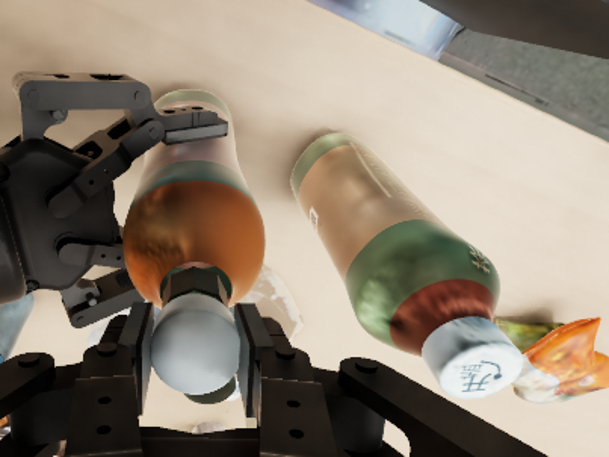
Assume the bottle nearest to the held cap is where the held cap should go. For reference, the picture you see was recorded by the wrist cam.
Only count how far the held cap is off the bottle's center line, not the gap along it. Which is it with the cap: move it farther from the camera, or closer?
Move it closer to the camera, 3.3 mm.
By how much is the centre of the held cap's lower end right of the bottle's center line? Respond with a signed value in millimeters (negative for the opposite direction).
-0.5
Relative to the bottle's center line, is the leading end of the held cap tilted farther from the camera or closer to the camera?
farther
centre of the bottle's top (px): [195, 315]
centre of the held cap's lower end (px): [194, 333]
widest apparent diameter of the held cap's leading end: 84 px
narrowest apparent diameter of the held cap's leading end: 78 px
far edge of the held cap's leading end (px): [196, 371]
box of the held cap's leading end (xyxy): [153, 292, 236, 371]
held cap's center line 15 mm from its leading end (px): [195, 350]
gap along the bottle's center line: 5.9 mm
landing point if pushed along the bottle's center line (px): [194, 322]
